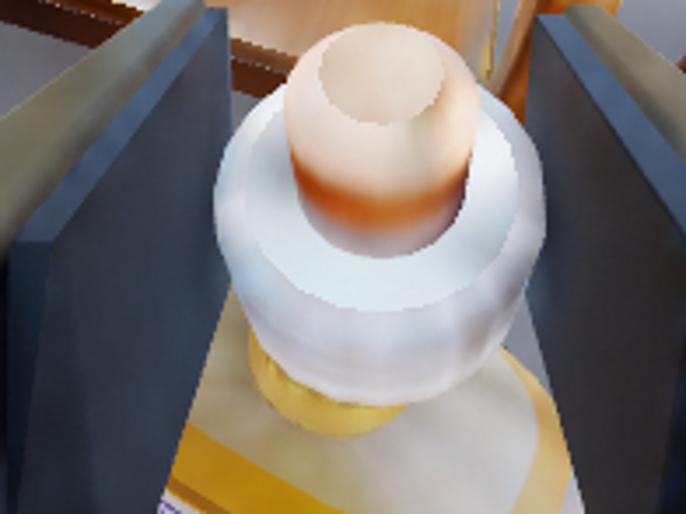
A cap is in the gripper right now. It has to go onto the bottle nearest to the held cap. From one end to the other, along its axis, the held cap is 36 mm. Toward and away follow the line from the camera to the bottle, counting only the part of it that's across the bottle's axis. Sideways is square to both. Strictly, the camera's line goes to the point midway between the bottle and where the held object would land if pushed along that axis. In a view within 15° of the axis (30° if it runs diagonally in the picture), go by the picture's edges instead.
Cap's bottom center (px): [381, 263]
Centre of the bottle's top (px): [357, 305]
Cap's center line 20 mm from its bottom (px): [381, 175]
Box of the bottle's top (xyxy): [255, 214, 455, 407]
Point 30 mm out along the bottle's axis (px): [405, 199]
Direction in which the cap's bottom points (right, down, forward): [-0.03, 0.51, 0.86]
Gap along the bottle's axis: 14.6 mm
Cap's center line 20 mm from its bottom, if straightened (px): [421, 180]
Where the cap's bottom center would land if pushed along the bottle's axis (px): [360, 308]
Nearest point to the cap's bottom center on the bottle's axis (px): [377, 261]

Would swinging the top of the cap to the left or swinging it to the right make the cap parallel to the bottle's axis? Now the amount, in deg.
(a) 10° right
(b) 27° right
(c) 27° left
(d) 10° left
a

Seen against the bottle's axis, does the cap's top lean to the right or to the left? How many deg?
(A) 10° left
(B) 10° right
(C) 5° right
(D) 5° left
A
